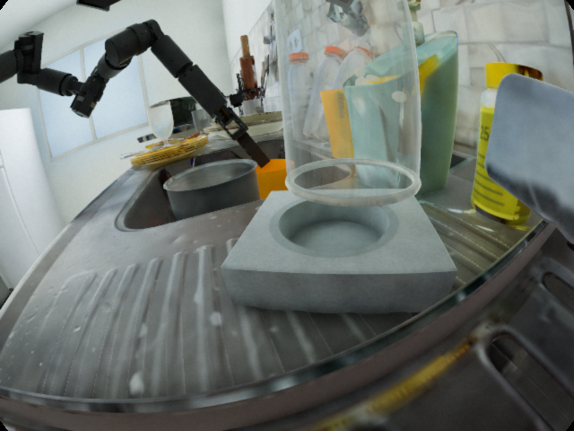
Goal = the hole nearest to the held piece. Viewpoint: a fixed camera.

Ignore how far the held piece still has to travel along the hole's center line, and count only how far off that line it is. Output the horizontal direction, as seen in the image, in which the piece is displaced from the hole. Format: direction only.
right

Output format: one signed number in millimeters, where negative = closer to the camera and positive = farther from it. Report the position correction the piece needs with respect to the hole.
23.1

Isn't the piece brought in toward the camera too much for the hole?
Yes

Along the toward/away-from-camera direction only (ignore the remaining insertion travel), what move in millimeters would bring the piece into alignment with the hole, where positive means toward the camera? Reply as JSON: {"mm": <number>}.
{"mm": -23.1}
